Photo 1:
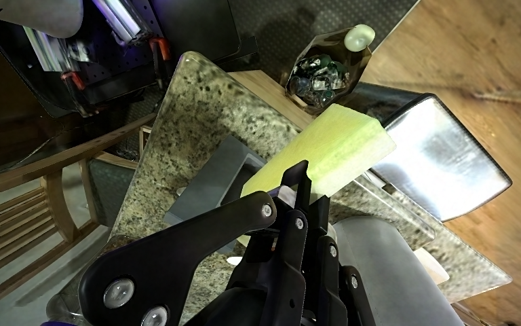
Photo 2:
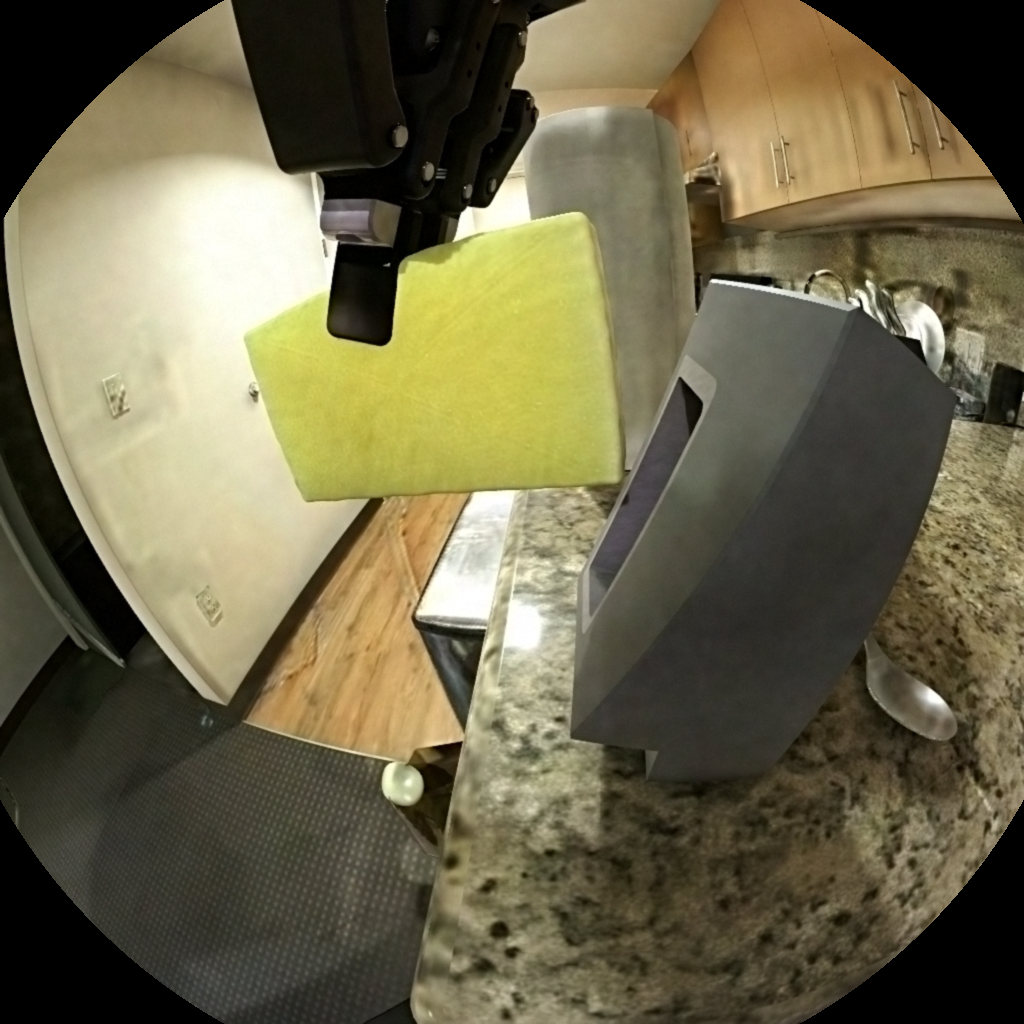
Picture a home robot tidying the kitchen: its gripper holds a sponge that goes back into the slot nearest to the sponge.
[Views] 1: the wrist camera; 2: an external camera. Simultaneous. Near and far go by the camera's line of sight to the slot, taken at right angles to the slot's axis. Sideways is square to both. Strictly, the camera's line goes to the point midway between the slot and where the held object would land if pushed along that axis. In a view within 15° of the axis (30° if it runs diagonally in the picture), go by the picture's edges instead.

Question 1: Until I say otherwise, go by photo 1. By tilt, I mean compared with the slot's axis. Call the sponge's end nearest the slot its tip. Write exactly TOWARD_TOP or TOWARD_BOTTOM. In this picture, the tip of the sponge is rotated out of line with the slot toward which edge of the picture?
TOWARD_BOTTOM
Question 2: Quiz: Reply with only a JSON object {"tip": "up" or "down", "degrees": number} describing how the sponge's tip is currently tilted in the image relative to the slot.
{"tip": "down", "degrees": 5}
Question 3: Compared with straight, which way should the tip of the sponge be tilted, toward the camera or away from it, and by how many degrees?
Away from the camera, 27°
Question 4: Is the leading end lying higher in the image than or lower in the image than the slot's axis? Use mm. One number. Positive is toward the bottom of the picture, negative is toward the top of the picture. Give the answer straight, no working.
24
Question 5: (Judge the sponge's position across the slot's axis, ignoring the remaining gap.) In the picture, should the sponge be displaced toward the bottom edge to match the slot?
No
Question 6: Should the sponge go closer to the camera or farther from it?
Farther
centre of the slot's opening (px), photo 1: (244, 184)
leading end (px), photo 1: (246, 213)
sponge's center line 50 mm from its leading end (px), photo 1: (287, 178)
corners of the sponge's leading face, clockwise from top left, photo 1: (242, 185), (257, 198), (251, 252), (228, 236)
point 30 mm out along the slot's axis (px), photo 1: (258, 172)
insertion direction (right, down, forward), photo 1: [-0.51, 0.46, 0.73]
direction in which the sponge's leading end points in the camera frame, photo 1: [-0.69, 0.64, 0.33]
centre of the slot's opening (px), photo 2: (635, 505)
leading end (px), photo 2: (615, 348)
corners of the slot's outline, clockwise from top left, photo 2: (679, 375), (705, 405), (589, 620), (589, 567)
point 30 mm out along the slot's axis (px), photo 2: (532, 473)
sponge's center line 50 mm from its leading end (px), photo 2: (437, 373)
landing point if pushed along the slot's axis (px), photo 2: (684, 374)
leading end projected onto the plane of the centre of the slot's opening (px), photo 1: (237, 218)
